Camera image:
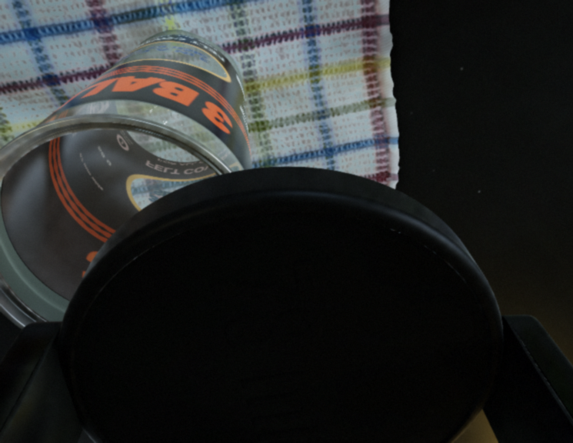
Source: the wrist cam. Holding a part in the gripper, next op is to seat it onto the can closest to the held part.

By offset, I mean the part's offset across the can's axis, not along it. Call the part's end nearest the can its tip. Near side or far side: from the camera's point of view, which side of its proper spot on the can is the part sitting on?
Near side
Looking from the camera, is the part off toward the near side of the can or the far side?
Near side
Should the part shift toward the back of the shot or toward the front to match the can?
Toward the back
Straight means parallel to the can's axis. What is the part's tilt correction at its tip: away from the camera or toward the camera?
The tip needs 3° away from the camera.
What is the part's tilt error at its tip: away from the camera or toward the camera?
The tip is off by 3° toward the camera.
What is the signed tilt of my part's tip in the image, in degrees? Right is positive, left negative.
3°
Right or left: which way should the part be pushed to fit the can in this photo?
It should be pushed to the left.
